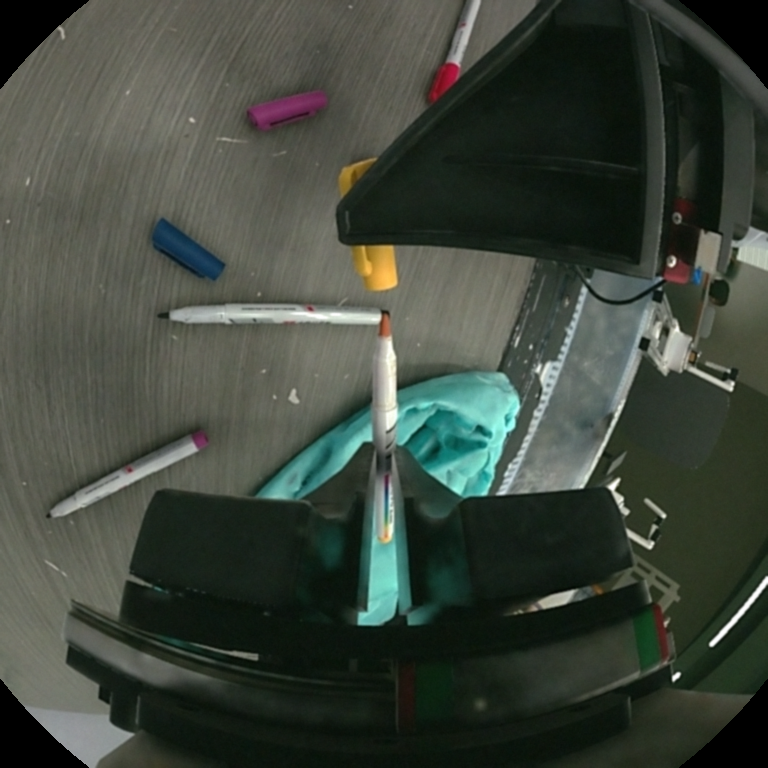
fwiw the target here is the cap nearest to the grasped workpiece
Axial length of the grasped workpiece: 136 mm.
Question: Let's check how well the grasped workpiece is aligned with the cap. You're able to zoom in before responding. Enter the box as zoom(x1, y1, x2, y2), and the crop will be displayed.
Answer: zoom(320, 260, 450, 390)
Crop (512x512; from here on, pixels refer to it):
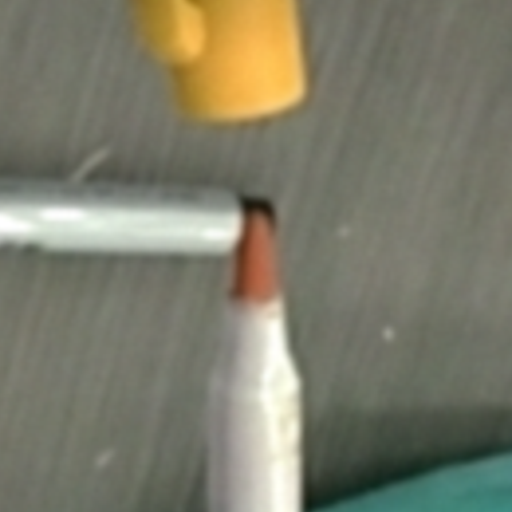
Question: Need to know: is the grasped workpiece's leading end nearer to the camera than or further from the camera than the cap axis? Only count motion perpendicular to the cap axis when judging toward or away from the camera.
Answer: Nearer
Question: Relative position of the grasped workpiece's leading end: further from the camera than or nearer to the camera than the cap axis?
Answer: Nearer
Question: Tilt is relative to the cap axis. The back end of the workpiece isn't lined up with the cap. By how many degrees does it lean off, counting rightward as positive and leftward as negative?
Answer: -8°
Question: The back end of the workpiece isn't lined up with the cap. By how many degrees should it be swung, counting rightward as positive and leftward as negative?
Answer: +8°
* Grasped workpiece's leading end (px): [254, 213]
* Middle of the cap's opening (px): [240, 101]
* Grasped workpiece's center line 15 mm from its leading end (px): [254, 372]
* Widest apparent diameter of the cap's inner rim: 110 px
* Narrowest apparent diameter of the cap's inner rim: 29 px
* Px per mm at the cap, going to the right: 12.1
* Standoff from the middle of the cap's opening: 8.5 mm
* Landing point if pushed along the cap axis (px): [239, 115]
